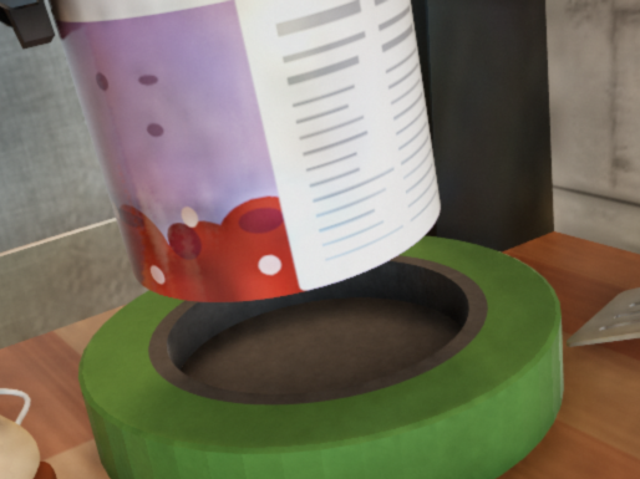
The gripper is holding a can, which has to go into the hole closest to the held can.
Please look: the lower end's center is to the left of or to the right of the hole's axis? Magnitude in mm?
left, 3.7 mm
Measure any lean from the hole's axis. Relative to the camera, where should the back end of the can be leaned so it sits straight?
Away from the camera
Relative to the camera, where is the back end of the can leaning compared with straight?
Toward the camera
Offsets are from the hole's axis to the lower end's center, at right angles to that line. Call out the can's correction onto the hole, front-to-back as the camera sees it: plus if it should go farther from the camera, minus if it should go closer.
+7.3 mm
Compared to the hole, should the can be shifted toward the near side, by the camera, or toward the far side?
Toward the far side, 7.3 mm.
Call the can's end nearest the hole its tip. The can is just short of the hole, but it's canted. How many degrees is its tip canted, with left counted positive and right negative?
-4°
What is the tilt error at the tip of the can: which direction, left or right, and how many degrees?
Right, 4°
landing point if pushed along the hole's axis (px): (302, 334)
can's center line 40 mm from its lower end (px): (238, 26)
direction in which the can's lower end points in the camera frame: [0.19, 0.88, 0.44]
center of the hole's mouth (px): (316, 317)
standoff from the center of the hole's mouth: 23.9 mm
